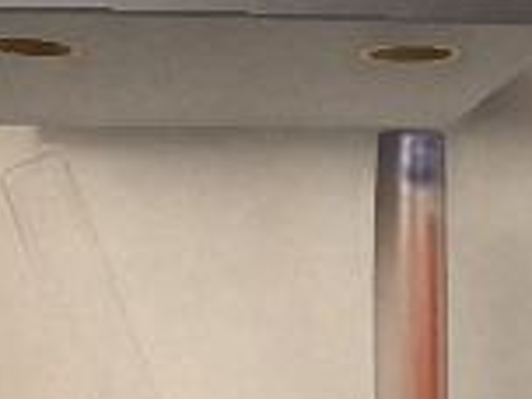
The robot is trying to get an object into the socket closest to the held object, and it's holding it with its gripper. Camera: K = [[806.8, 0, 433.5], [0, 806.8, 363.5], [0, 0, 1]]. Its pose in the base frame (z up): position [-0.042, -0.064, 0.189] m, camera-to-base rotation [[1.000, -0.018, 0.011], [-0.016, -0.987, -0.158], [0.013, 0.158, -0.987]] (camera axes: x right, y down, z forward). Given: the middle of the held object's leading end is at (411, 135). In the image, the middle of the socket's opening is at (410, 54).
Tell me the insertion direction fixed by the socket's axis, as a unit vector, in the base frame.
[0.00, 1.00, 0.00]
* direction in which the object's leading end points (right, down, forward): [0.00, -1.00, -0.05]
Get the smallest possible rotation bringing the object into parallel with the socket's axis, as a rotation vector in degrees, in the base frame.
[6, 0, 1]
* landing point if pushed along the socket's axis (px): (409, 55)
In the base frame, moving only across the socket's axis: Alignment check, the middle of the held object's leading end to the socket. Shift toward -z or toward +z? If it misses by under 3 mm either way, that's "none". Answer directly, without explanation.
none
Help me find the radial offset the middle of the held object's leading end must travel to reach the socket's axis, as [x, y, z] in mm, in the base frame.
[0.2, 0.0, 0.6]
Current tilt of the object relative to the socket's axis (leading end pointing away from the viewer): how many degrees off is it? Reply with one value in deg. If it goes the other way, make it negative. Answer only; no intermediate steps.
6
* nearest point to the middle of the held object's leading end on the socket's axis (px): (412, 135)
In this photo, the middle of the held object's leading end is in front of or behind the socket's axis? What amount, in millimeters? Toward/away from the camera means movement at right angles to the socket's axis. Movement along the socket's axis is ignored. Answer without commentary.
behind, 0.6 mm
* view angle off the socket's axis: 78 degrees
